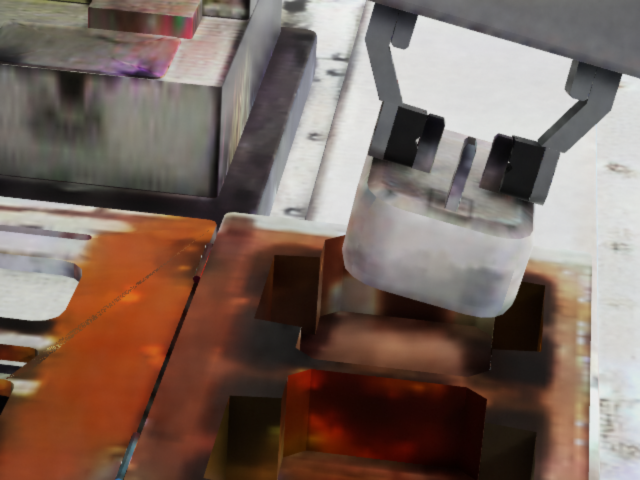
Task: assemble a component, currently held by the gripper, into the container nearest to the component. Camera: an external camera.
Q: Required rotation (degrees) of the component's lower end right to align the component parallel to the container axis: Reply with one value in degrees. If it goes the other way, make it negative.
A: 11
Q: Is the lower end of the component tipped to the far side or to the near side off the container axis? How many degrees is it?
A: Near side, 3°
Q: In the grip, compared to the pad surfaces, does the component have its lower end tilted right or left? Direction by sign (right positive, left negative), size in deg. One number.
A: 0
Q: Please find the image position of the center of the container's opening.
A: (404, 301)
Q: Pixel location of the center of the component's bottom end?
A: (428, 256)
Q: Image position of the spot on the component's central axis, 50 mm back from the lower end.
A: (472, 117)
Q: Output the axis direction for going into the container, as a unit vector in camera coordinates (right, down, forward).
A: [-0.06, 0.88, 0.47]
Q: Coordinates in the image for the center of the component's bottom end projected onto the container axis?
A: (408, 254)
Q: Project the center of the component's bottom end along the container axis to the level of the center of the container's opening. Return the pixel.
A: (424, 302)
